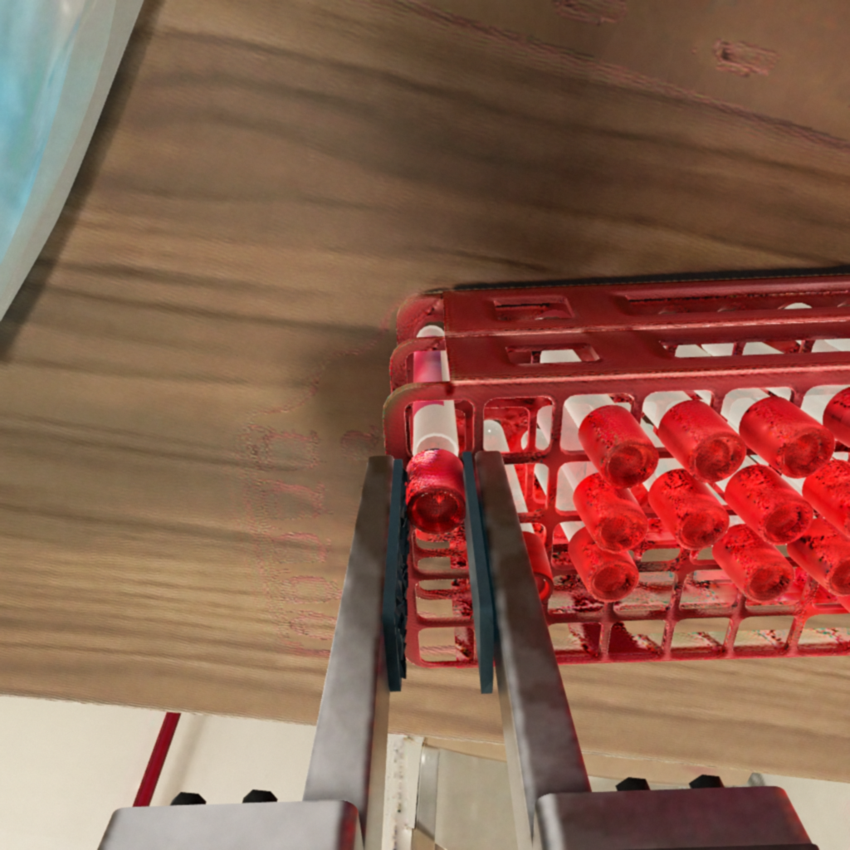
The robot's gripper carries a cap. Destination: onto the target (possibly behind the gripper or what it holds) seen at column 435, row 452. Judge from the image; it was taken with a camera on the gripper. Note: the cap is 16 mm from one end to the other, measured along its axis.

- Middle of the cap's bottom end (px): (435, 472)
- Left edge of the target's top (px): (412, 453)
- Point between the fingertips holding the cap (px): (436, 488)
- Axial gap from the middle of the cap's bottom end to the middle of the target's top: 2 mm
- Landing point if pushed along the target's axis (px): (435, 469)
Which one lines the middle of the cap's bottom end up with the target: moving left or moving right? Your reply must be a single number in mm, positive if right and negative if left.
0
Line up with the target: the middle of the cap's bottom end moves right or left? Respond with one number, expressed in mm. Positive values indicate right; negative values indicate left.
0
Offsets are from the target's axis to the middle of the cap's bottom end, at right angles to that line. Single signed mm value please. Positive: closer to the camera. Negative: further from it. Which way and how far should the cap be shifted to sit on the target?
5
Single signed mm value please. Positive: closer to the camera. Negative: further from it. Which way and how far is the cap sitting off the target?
-5
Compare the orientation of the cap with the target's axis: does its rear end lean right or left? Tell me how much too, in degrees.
Right, 0.2 degrees
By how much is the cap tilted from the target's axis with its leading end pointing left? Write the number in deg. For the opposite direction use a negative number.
+0.2
